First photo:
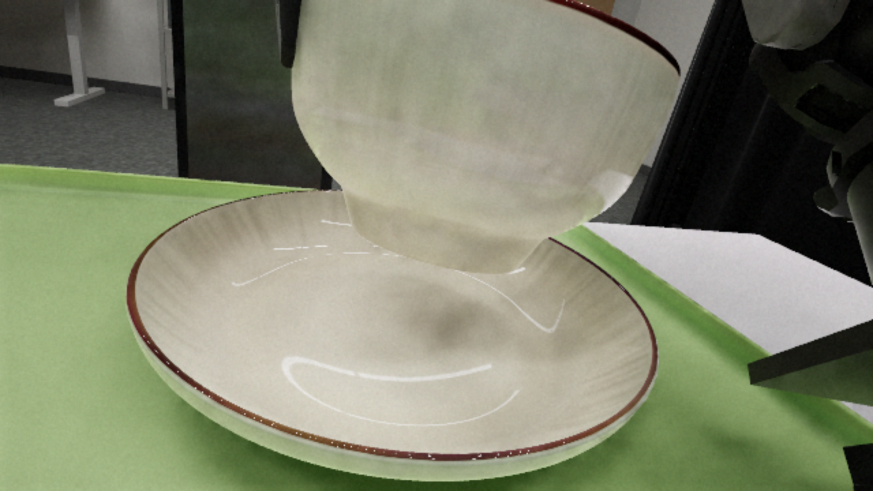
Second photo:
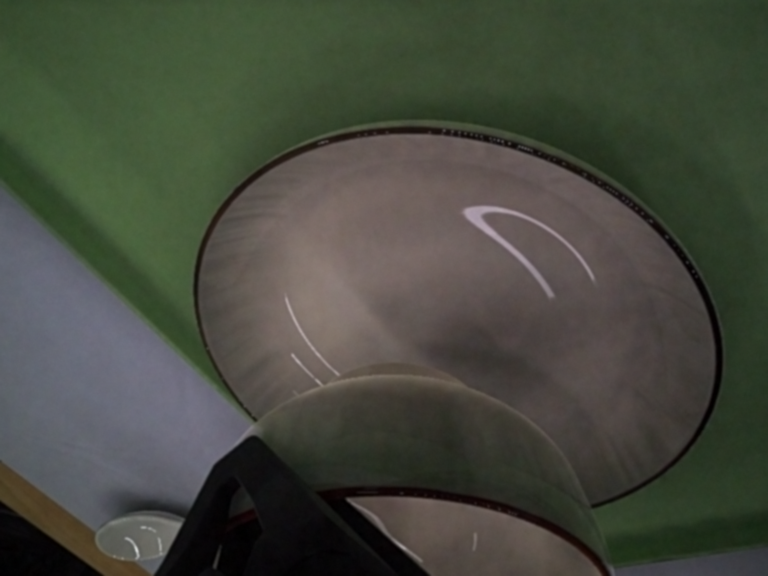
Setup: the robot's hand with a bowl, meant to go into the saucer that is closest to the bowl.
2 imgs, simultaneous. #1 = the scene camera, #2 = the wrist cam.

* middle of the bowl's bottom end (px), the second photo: [398, 418]
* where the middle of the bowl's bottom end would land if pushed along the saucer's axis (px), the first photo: [427, 285]
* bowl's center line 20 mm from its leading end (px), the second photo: [395, 468]
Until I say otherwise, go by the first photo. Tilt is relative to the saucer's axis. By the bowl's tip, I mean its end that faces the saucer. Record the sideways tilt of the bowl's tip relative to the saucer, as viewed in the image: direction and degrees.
Left, 4°
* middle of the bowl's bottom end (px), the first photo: [435, 244]
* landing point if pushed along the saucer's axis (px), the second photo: [408, 384]
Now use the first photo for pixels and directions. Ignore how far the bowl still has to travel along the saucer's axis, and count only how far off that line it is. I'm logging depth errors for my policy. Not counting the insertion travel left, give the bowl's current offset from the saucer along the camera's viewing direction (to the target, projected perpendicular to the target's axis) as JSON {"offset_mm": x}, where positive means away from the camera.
{"offset_mm": -12.9}
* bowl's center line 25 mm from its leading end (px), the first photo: [453, 172]
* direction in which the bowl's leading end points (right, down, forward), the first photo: [-0.24, 0.95, 0.22]
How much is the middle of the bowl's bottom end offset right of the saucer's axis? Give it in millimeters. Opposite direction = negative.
+7.7
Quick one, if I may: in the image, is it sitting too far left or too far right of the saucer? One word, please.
right
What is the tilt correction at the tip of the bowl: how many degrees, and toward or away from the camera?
10° away from the camera
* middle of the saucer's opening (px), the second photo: [436, 367]
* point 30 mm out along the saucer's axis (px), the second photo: [418, 435]
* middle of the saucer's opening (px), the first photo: [409, 265]
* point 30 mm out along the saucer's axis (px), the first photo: [422, 190]
